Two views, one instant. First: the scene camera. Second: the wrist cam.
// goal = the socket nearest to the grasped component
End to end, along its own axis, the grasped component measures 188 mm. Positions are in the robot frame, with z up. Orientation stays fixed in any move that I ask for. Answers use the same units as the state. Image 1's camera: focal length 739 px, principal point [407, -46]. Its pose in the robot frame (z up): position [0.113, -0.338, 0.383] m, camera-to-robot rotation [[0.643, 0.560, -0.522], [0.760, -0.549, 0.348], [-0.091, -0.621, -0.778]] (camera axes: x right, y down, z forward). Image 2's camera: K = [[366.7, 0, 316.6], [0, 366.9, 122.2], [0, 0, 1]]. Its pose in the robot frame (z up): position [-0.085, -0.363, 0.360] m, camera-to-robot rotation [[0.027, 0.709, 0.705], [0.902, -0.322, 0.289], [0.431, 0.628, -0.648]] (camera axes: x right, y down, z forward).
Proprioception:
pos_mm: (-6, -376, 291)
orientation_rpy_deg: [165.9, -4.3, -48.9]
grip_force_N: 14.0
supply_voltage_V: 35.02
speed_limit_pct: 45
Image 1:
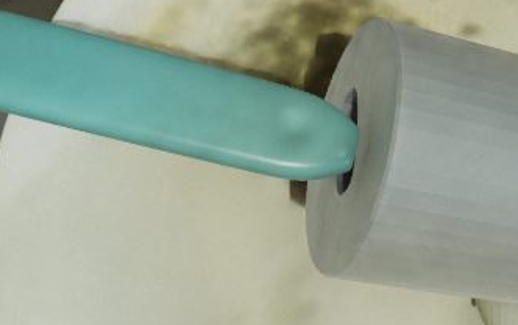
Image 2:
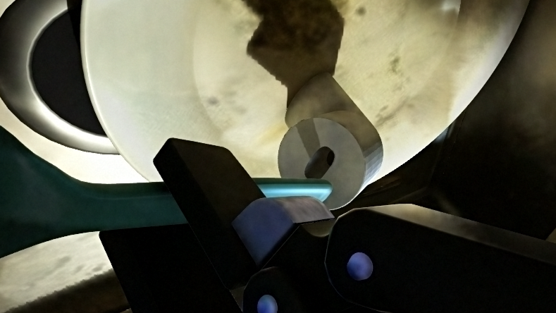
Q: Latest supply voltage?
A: 35.02 V

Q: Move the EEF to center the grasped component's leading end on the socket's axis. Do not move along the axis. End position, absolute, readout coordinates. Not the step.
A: (-15, -376, 281)
